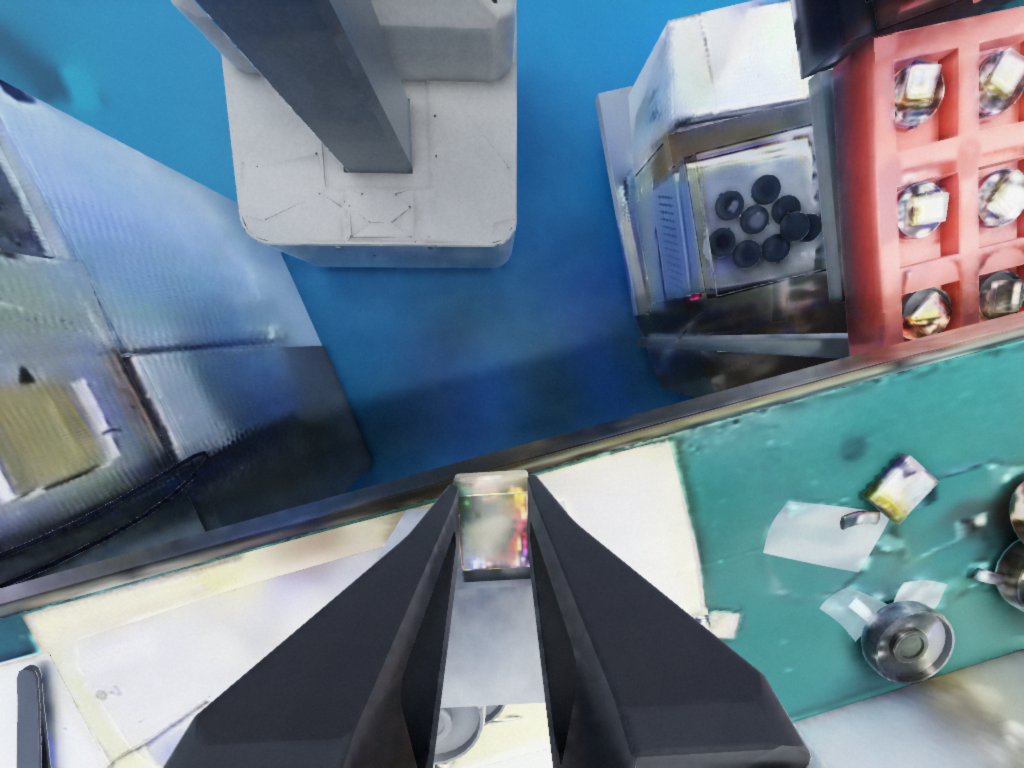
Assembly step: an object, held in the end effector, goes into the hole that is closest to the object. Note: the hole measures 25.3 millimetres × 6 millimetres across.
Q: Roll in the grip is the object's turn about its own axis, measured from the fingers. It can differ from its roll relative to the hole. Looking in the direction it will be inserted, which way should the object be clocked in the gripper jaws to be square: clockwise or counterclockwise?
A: Counterclockwise

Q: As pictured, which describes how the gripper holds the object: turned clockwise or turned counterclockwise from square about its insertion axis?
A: It's held turned clockwise from square.

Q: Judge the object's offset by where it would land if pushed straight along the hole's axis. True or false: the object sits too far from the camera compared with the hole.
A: True

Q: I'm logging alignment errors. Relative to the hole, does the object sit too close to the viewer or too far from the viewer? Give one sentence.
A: It sits too far from the viewer.
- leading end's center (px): (497,565)
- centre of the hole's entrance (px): (498,574)
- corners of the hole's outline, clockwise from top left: (462,569), (535,565), (536,578), (459,582)
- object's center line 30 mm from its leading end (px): (491,483)
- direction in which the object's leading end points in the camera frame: [0.06, 0.99, 0.16]
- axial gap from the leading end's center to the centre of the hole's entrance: 1.9 mm
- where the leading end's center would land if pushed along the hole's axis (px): (497,570)
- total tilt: 1°
